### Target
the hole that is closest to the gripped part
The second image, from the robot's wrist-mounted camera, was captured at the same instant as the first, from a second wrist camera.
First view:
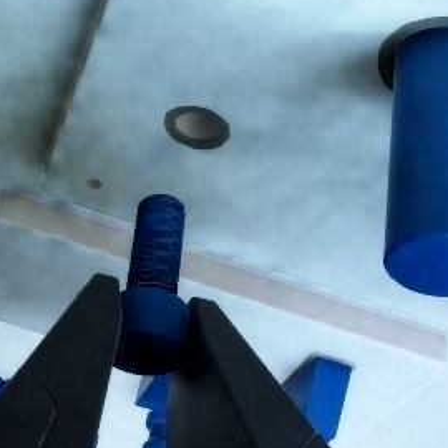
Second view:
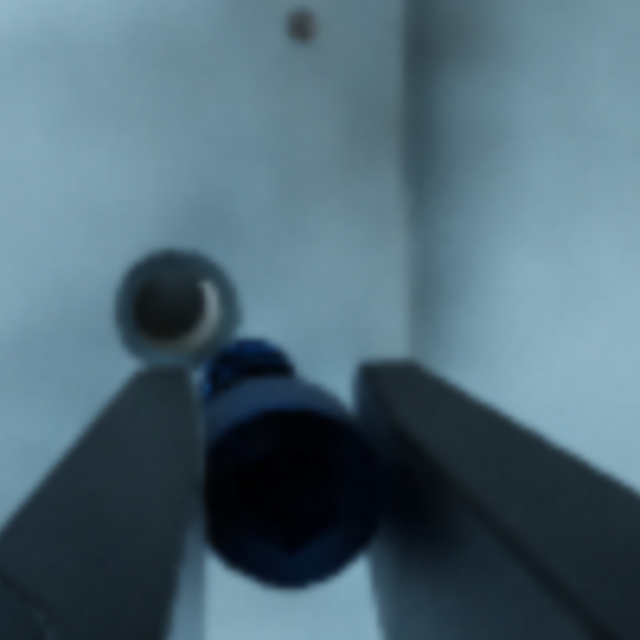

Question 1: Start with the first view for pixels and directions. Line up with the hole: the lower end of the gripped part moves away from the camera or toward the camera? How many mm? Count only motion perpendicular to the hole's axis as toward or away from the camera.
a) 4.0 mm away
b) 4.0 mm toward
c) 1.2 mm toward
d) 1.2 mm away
a
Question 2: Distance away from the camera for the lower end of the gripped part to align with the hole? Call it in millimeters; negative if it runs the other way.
4.0
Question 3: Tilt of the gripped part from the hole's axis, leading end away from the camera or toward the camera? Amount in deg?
Away, 5°
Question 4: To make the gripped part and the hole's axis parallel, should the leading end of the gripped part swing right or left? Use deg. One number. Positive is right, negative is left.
5
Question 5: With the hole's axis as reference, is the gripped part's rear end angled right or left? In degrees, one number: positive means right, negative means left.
5
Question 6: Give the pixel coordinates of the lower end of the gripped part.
(162, 209)
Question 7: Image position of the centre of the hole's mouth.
(197, 128)
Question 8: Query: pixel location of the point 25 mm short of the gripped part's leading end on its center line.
(145, 336)
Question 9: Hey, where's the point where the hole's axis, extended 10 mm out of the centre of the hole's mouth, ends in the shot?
(187, 169)
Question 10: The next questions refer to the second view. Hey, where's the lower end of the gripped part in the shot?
(248, 383)
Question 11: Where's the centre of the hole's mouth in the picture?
(177, 312)
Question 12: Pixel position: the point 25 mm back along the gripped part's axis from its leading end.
(283, 483)
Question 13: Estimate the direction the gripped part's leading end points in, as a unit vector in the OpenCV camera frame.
[0.03, -0.10, 0.99]
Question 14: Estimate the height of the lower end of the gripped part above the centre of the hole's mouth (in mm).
22.6 mm
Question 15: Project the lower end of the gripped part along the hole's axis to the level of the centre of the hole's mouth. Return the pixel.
(210, 345)
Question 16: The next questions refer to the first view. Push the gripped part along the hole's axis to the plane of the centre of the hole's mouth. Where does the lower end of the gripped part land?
(186, 111)
